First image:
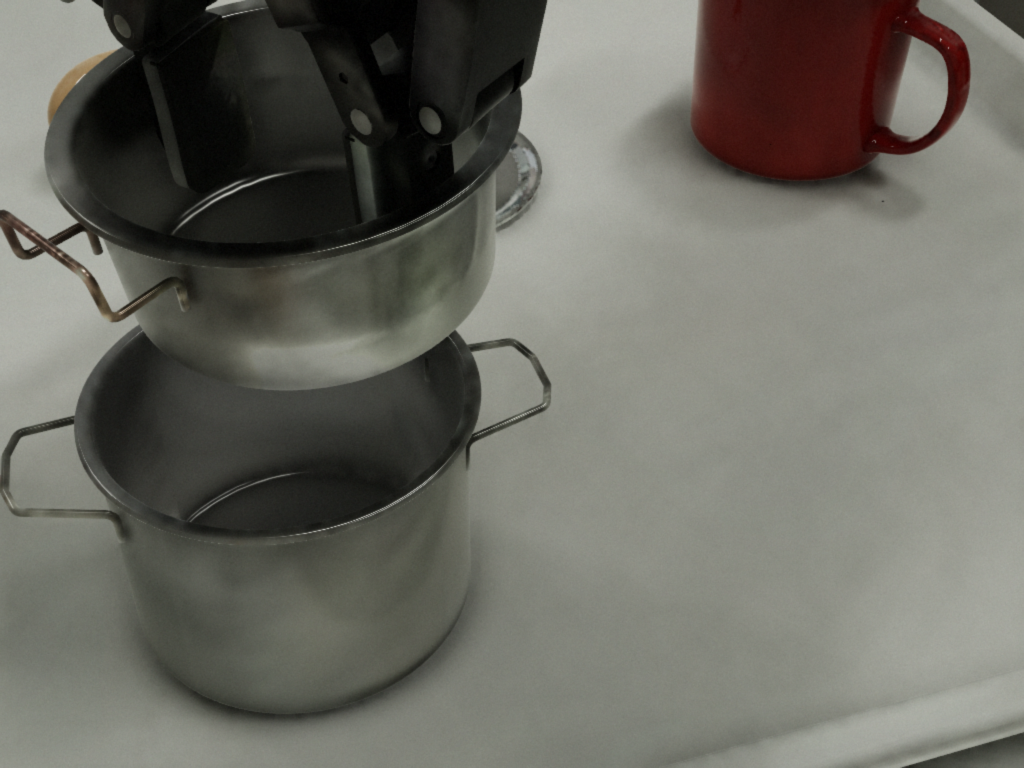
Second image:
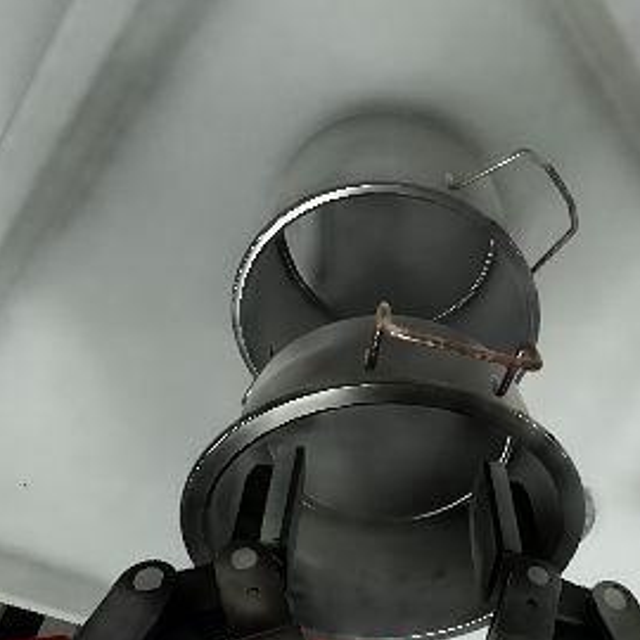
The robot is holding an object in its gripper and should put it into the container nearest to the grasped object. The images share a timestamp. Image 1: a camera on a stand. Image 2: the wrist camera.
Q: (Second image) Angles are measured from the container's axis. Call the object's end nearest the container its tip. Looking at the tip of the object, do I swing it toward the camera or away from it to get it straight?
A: Toward
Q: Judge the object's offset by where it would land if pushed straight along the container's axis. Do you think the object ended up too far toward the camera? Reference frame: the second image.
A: No
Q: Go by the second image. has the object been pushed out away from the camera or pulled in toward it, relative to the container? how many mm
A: pushed out away from the camera, 18 mm
